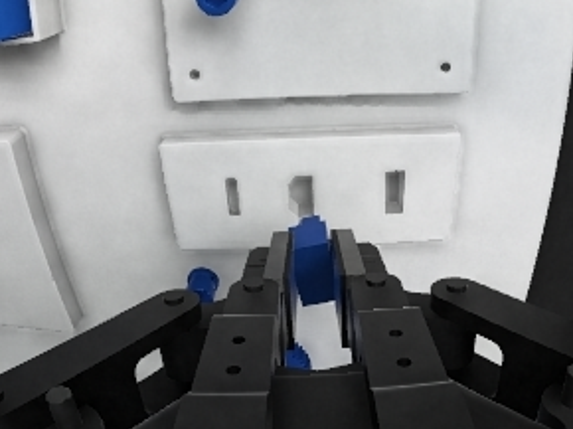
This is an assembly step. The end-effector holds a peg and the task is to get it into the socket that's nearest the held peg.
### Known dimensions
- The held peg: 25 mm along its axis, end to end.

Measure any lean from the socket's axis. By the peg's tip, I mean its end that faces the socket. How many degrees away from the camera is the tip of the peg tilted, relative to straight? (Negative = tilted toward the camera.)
7°

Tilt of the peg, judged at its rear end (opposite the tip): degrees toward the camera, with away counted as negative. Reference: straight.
7°

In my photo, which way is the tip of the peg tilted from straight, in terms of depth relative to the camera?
Away from the camera

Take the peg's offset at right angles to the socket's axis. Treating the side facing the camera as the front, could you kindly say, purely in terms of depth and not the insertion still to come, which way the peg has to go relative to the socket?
Toward the front

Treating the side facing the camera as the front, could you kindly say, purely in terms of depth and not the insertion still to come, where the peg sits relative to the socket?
Behind it

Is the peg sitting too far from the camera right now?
Yes

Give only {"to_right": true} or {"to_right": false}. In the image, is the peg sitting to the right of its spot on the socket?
{"to_right": true}

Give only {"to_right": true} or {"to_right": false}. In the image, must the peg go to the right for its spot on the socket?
{"to_right": false}

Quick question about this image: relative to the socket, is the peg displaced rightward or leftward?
It's displaced rightward.
